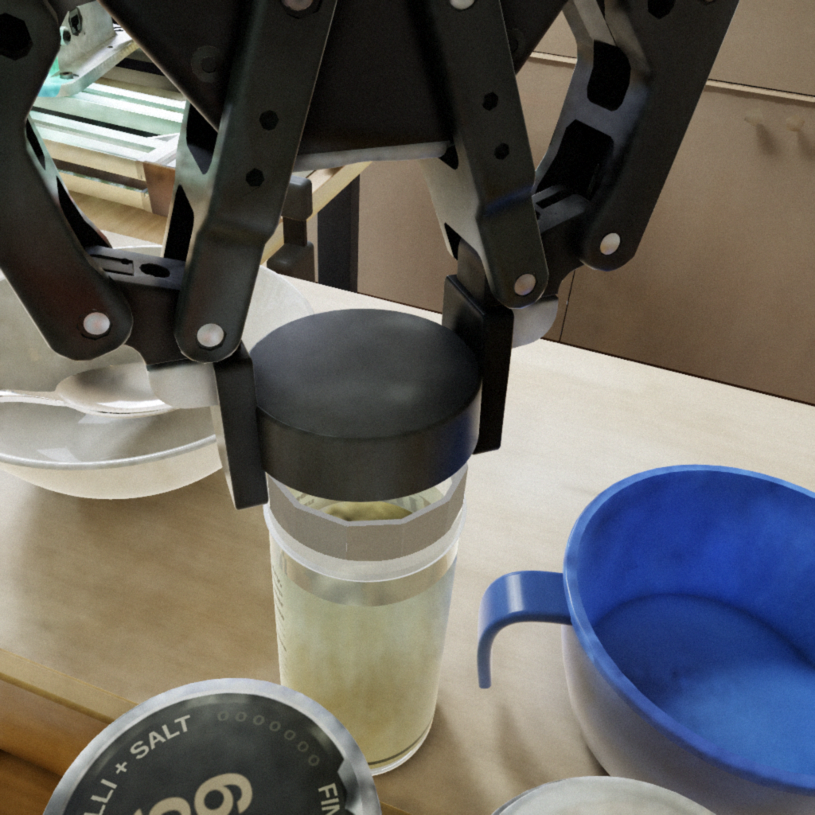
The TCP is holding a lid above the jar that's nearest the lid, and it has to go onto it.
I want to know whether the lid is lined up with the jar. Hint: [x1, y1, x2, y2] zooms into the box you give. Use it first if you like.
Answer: [120, 230, 520, 630]
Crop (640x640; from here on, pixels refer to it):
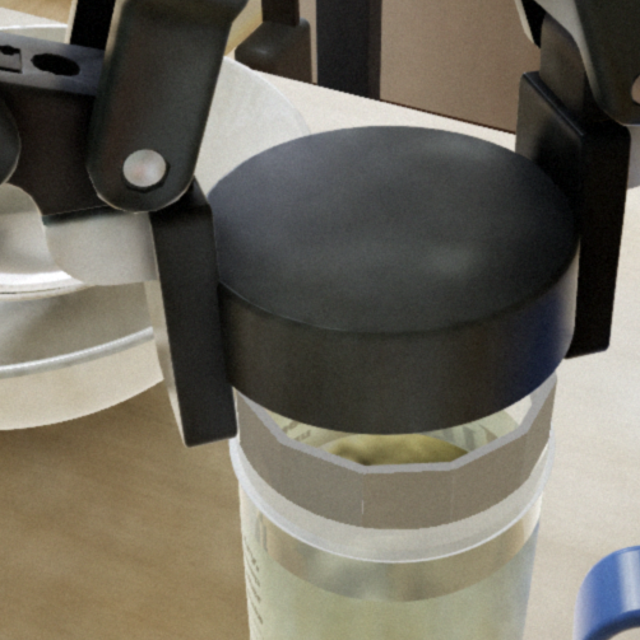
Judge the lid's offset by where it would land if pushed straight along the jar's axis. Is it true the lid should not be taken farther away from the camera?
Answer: Yes
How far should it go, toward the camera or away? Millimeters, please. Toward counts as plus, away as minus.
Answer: +1.5 mm
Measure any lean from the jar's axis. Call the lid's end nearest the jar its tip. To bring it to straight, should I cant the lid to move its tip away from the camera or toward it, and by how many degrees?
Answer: Tip away from the camera, 4°
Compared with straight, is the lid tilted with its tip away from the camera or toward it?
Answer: It's tilted with its tip toward the camera.
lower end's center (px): [388, 310]
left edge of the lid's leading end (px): [200, 310]
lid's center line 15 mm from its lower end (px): [387, 218]
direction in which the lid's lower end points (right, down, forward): [-0.02, 0.82, 0.58]
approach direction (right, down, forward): [-0.06, 0.77, 0.63]
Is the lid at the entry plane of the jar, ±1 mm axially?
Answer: no
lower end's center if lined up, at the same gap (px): [397, 317]
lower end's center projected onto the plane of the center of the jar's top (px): [387, 347]
